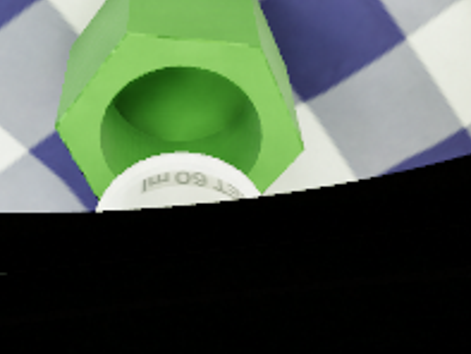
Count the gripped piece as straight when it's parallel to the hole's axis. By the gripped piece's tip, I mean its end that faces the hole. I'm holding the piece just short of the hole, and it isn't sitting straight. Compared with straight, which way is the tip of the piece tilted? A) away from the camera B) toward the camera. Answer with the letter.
A

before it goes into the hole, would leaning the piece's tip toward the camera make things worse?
no

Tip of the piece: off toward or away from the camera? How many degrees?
Away, 13°

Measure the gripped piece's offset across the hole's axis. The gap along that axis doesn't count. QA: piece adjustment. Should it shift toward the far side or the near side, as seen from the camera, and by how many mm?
Near side, 4.8 mm
